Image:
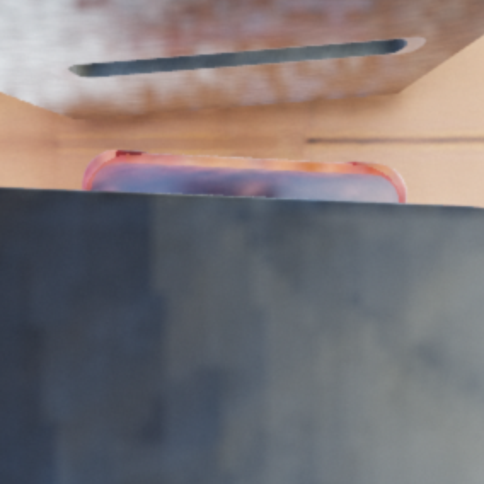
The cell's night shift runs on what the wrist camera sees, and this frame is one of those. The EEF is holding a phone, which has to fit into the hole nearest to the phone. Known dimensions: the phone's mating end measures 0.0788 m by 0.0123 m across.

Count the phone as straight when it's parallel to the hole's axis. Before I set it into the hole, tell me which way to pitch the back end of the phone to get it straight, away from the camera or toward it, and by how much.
Away from the camera by 1.9°
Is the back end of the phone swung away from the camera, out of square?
No
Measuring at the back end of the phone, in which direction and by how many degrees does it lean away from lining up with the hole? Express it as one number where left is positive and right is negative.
+7.4°
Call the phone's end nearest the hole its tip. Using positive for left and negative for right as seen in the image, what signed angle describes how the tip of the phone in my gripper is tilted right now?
-7.4°
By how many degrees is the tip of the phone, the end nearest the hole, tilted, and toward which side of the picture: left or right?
7.4° to the right
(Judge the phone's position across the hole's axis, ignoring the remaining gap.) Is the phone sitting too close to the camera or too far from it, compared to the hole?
Too close
